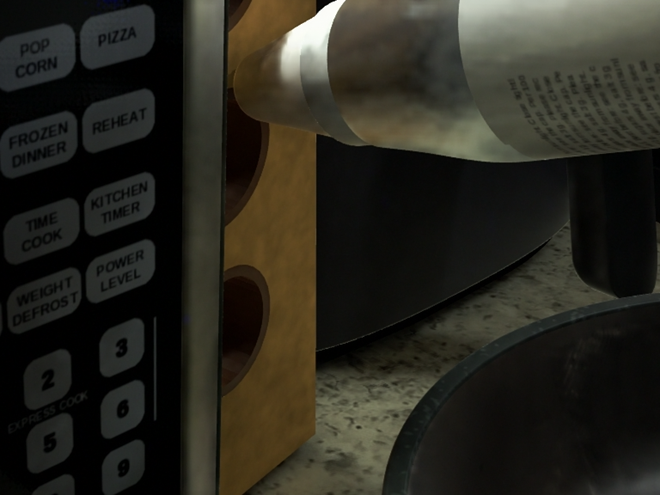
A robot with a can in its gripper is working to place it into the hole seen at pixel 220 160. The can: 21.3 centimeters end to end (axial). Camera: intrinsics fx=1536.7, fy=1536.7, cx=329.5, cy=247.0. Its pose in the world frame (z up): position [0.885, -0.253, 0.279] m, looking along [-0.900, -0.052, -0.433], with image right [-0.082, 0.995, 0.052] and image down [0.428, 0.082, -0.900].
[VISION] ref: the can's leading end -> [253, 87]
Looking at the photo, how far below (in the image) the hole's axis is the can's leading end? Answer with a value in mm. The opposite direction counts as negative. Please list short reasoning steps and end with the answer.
Leading end at [253, 87], hole at [220, 160]
Gap along the axis ≈ 4.0 mm
Pushed straight in, it lands at [241, 84]
Its miss has a component of 79.5 px up in the image
Scale that way ≈ 3.73 px/mm
Offset = 79.5 / 3.73 = 21.3 mm
So: -21.3
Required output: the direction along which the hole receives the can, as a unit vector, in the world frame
[-0.51, -0.86, 0.00]
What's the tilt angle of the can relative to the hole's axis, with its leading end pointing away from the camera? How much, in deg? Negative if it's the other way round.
16
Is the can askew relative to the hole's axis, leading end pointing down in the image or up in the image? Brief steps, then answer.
Leading end at [253, 87]
50 mm back along its center line: [392, 64]
If it were straight, that would be at [411, 134]
The difference has a component of 59.6 px up in the image
At about 4.07 px/mm, that's 59.6 / 4.07 = 14.6 mm
Its back end leans asin(14.6 / 50) = 17° that way, so its leading end points down in the image
So: down
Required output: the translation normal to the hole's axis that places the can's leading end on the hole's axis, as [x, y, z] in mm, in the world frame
[7.3, -4.3, -19.6]
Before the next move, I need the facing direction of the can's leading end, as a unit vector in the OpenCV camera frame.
[-0.71, 0.04, 0.70]
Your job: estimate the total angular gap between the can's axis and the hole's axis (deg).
23°
